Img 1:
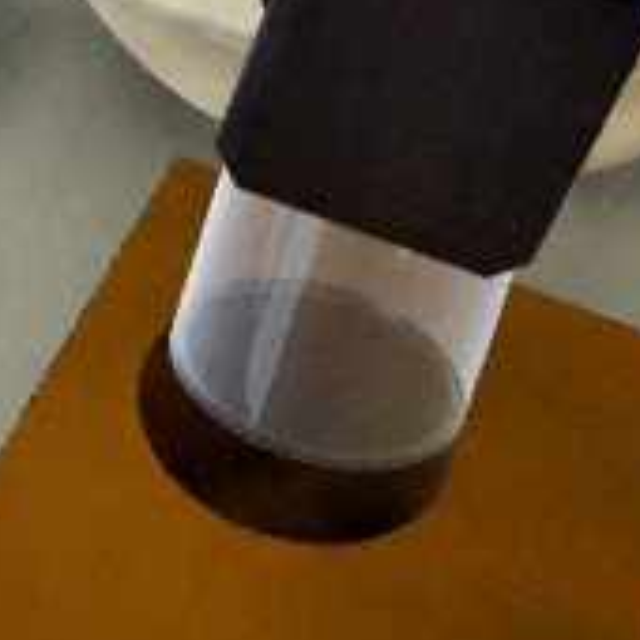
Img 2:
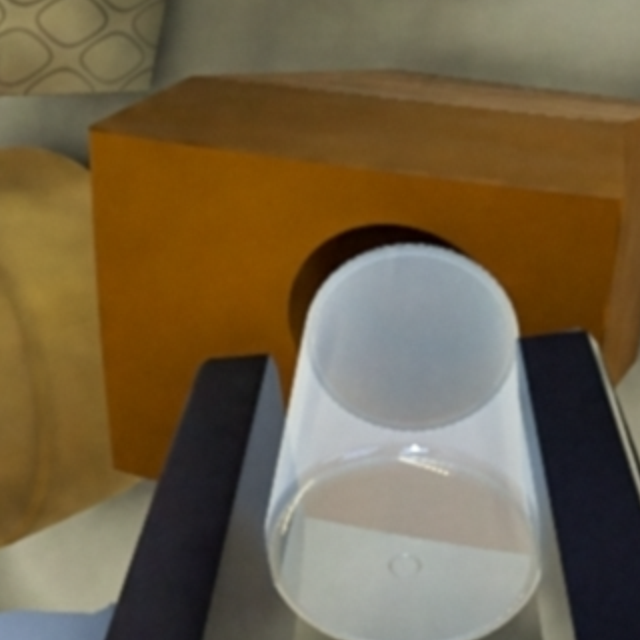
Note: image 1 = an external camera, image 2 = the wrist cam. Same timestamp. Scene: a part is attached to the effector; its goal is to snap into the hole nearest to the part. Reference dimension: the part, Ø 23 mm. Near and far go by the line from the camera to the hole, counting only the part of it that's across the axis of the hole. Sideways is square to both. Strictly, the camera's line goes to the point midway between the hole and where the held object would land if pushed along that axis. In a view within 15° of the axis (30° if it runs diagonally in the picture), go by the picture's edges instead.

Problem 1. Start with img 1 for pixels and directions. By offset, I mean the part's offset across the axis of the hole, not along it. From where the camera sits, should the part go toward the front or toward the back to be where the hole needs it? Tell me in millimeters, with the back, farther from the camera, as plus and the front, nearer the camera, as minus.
-2.4 mm
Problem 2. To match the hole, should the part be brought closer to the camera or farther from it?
Closer
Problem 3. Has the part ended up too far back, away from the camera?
Yes
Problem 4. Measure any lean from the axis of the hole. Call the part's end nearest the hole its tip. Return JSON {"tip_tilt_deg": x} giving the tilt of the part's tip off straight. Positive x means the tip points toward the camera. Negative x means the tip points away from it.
{"tip_tilt_deg": 11}
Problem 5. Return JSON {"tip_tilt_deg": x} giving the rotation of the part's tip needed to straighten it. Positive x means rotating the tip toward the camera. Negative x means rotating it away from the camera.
{"tip_tilt_deg": -11}
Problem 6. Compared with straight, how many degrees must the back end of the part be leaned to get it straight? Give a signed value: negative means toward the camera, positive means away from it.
-11°
